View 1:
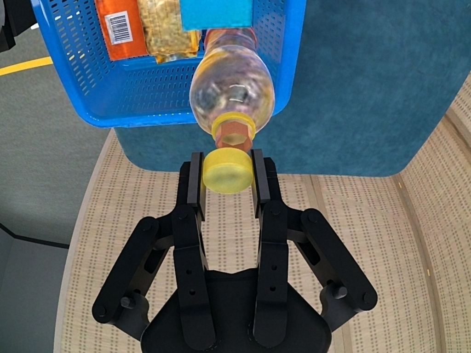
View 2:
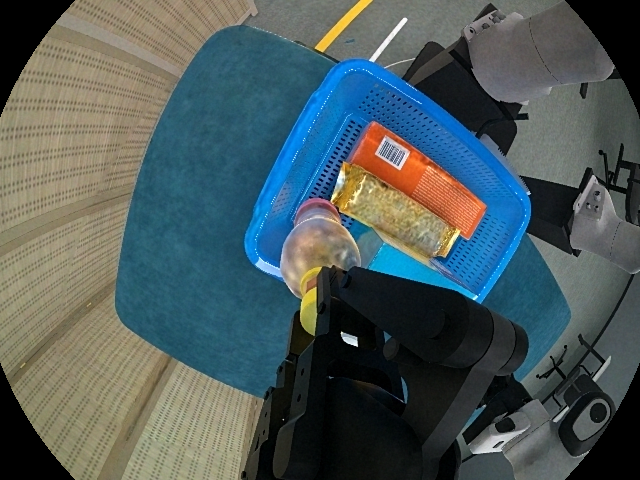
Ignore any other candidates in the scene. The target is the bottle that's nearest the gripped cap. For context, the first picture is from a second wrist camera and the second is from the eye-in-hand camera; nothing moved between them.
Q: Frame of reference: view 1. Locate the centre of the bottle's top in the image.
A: (234, 144)
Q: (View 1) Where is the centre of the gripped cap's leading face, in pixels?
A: (227, 163)
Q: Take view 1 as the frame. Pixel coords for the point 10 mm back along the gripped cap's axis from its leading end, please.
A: (227, 176)
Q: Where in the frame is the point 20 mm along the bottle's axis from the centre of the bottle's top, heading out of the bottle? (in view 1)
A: (235, 168)
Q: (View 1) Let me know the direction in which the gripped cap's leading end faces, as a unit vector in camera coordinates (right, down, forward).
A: [-0.03, -0.80, 0.60]
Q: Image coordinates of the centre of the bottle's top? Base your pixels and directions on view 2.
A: (322, 297)
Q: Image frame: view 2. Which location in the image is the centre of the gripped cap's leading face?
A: (325, 305)
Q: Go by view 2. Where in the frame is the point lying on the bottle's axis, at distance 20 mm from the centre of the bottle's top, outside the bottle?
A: (323, 316)
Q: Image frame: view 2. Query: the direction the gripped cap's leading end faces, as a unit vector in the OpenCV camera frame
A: [-0.03, -0.34, 0.94]
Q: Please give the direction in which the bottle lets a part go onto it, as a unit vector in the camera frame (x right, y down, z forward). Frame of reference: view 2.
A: [-0.03, -0.33, 0.94]
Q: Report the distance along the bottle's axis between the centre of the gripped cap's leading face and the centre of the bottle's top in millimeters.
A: 15 mm
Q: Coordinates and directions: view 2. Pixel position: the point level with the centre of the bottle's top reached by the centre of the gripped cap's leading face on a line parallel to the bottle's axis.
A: (324, 292)
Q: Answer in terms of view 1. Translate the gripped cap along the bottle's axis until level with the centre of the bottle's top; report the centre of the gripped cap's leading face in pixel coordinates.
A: (227, 145)
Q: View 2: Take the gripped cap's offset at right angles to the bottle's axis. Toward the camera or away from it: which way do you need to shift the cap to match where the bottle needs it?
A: Away
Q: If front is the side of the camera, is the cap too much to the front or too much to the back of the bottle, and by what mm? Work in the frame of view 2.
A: Too much to the front, 4 mm.
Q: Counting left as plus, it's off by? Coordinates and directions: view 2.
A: -2 mm
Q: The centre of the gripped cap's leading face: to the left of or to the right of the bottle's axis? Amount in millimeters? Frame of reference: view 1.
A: left, 4 mm
